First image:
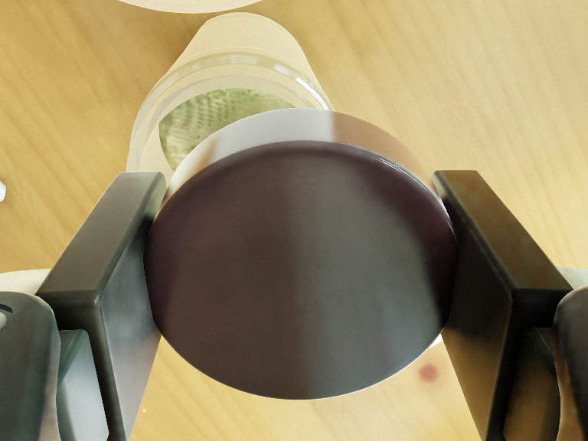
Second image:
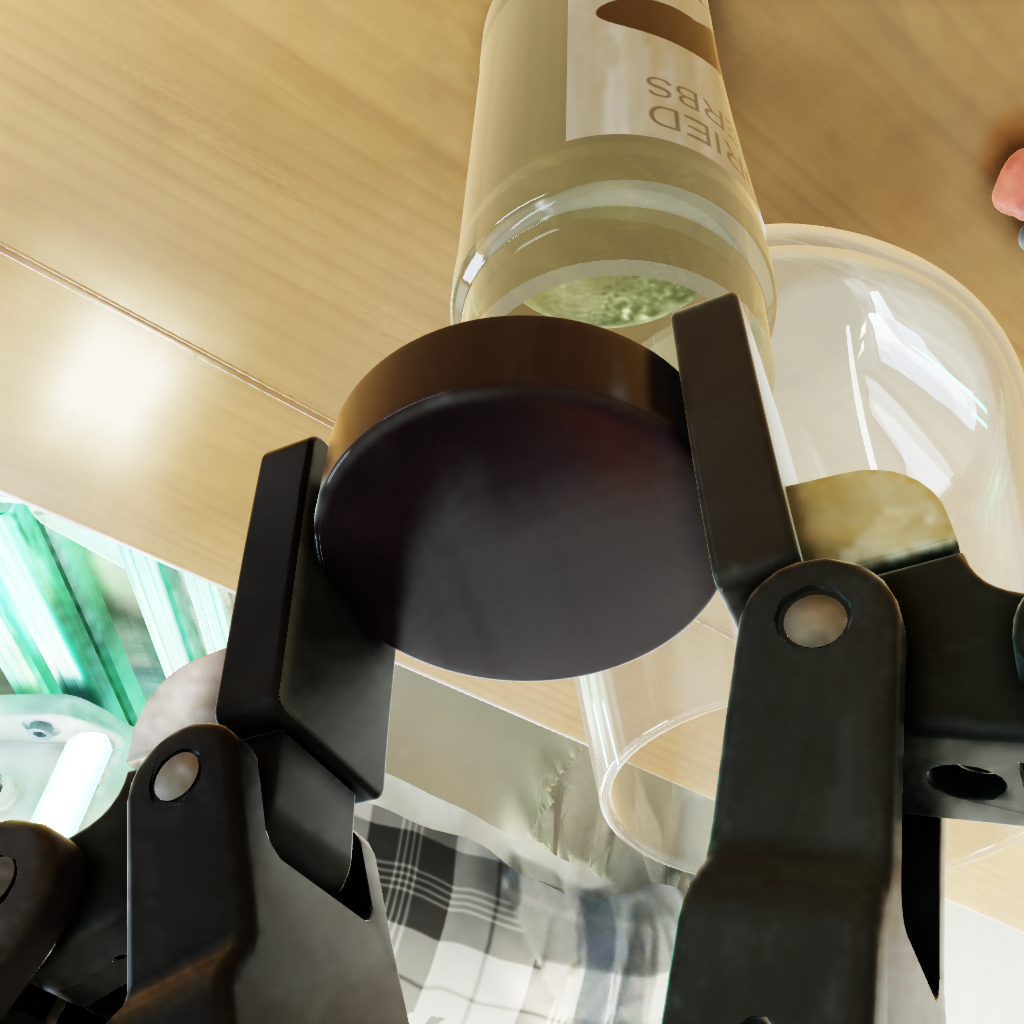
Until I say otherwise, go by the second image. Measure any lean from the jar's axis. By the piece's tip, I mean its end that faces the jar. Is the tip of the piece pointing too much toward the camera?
No
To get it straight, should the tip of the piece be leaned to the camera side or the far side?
Lean it 6° to the camera side.
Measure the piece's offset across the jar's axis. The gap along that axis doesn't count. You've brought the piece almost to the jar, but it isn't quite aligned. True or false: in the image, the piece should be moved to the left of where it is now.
False
